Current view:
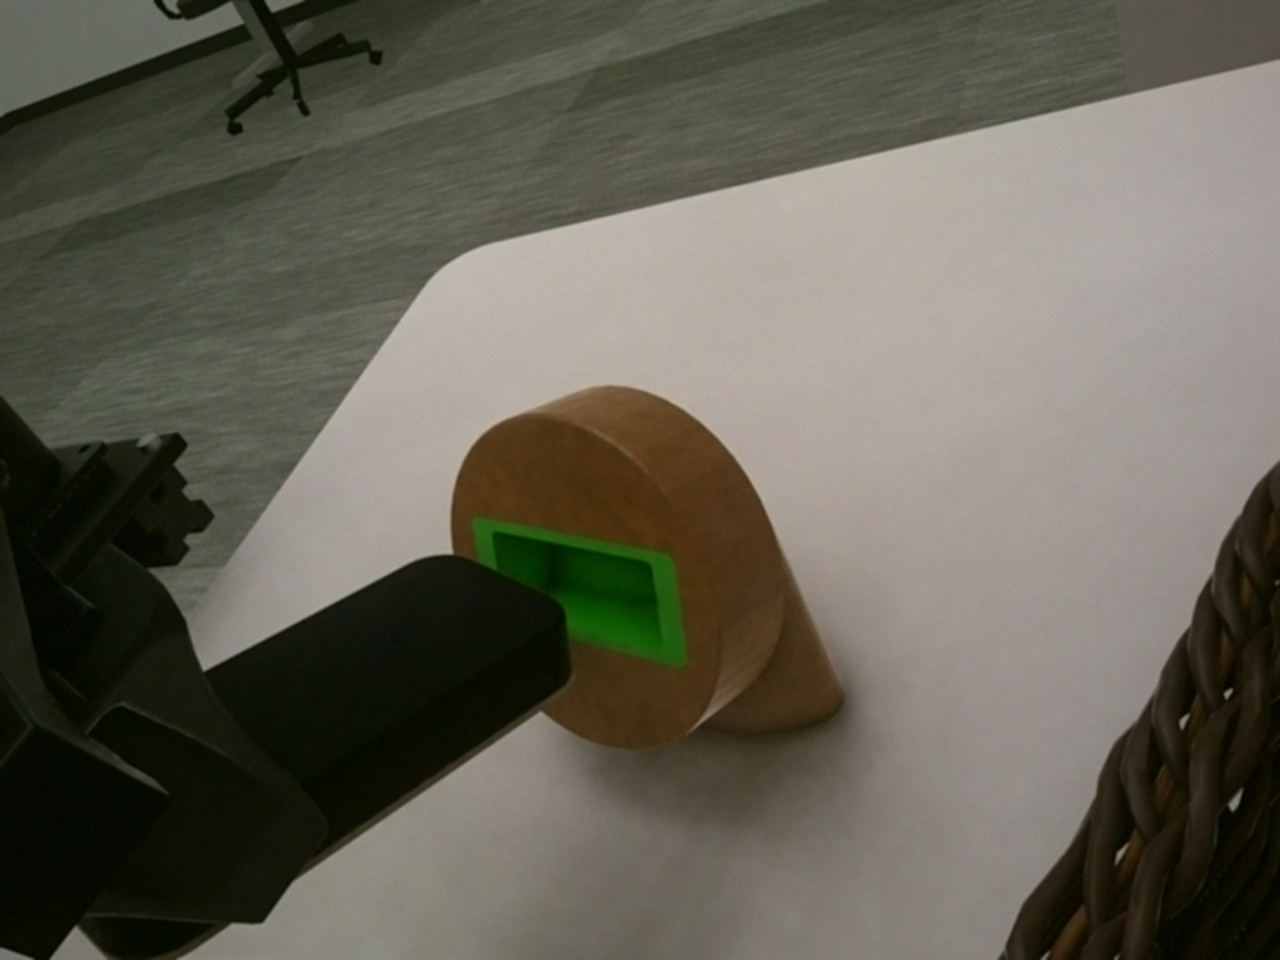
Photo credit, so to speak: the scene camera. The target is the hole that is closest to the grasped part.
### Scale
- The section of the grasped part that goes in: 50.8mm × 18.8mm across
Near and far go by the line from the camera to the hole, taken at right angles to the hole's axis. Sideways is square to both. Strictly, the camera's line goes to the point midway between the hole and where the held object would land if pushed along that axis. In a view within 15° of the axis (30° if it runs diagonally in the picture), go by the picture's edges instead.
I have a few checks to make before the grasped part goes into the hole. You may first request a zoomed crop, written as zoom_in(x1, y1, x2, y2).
zoom_in(130, 290, 800, 960)
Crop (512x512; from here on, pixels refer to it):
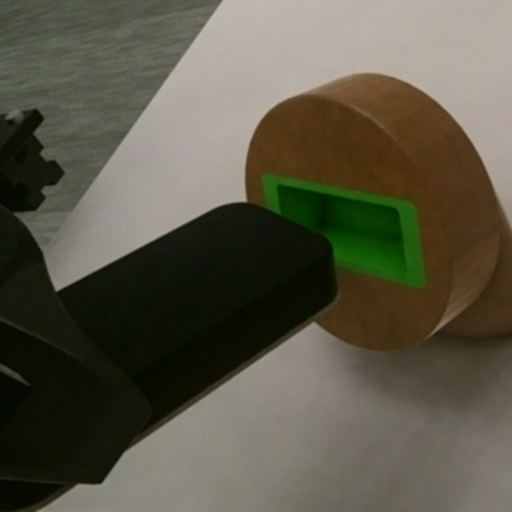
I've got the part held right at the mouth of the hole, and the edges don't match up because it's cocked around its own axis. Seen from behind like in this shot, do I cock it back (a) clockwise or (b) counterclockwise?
b
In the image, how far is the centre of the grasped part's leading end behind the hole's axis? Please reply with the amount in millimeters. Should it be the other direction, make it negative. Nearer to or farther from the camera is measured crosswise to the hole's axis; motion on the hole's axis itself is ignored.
-4.5
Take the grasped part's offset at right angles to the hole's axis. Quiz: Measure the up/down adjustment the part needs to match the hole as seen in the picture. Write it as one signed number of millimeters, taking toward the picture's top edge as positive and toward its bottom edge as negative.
-2.9 mm
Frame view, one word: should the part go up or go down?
down
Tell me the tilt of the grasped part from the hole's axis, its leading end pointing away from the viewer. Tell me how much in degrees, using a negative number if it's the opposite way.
-6
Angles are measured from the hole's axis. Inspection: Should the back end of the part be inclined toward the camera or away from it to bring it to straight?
The back end should be inclined 6° toward the camera.
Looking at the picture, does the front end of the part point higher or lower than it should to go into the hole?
higher
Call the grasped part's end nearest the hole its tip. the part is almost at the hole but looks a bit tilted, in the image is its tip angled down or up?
its tip is angled up.
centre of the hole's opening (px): (338, 228)
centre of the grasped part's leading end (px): (295, 241)
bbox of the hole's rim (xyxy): [275, 183, 408, 277]
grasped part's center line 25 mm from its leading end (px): (232, 279)
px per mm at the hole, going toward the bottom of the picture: 3.0
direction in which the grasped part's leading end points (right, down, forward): [0.68, -0.38, 0.63]
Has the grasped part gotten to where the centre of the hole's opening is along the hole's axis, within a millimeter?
no
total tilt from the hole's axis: 6°
